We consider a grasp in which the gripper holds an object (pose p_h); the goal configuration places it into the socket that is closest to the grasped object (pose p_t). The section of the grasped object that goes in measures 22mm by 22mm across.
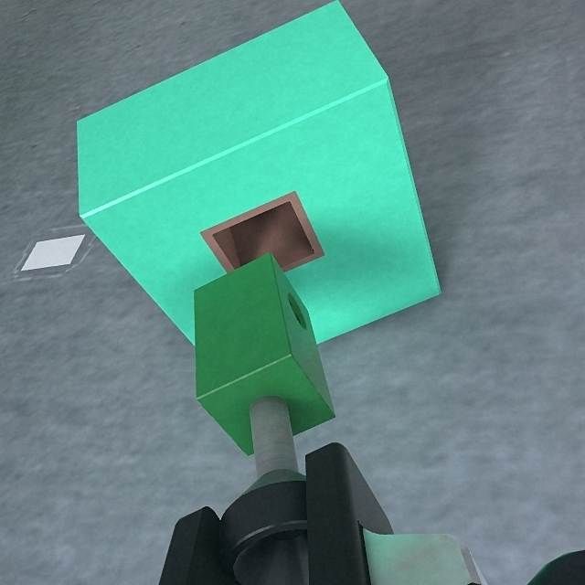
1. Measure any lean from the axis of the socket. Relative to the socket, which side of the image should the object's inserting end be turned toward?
Left
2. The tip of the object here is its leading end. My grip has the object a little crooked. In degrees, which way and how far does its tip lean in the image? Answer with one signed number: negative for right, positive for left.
-3°
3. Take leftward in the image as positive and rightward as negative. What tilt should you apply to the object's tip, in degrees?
3°
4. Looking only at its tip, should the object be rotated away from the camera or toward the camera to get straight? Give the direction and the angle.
Toward the camera, 13°
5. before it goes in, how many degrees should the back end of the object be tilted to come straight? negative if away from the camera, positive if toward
-13°
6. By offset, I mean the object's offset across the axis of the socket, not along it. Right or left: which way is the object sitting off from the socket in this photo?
left
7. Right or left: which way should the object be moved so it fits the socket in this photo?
right
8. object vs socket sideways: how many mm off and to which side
8 mm, left
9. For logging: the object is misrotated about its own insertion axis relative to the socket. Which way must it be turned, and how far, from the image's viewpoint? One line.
clockwise 5 degrees
